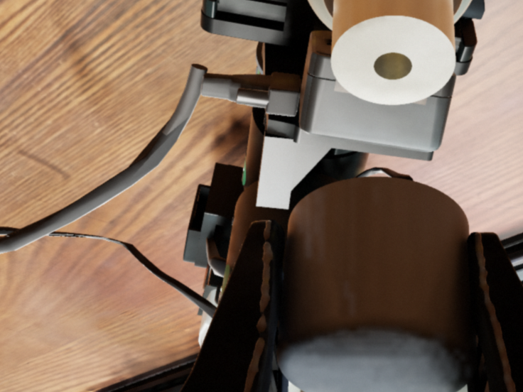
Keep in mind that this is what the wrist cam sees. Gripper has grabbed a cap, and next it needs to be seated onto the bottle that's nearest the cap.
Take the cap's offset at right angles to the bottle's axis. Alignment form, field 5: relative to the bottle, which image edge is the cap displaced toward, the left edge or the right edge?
Left edge
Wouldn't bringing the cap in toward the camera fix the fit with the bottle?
Yes
